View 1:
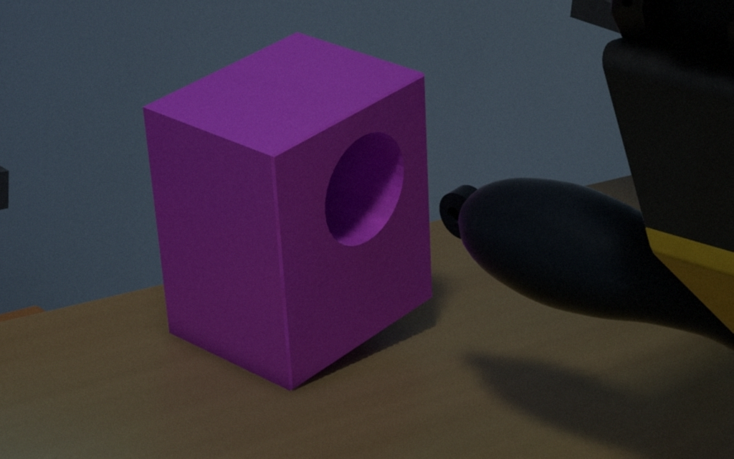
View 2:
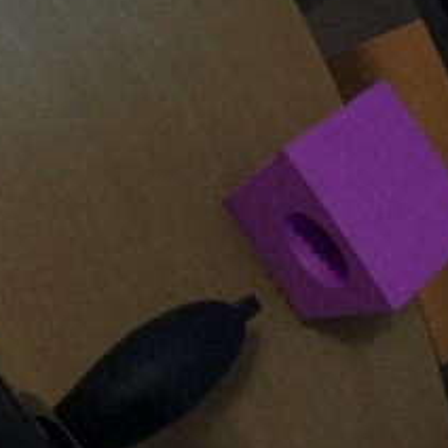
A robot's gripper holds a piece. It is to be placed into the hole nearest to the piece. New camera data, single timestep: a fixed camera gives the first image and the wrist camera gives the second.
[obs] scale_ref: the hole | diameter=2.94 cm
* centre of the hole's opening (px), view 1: (365, 189)
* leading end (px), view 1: (445, 205)
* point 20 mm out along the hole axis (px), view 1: (427, 213)
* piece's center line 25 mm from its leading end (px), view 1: (529, 233)
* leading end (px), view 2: (256, 299)
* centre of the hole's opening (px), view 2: (315, 251)
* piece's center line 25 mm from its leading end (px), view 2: (189, 351)
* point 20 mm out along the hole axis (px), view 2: (268, 289)
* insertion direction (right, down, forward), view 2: [0.80, -0.58, 0.16]
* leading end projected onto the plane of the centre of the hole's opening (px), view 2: (320, 248)
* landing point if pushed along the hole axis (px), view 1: (362, 174)
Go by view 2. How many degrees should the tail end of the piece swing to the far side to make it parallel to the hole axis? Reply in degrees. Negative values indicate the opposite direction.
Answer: 3
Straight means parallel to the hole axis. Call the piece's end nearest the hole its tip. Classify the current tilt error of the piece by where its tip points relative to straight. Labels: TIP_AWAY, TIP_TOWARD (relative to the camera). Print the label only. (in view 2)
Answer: TIP_AWAY
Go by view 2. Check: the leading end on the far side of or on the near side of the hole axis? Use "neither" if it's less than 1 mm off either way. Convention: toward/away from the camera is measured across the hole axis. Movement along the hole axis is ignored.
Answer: near side
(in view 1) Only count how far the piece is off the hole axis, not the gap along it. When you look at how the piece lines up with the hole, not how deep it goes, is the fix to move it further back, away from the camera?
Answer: Yes
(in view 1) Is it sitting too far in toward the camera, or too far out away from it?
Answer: Too far in toward the camera
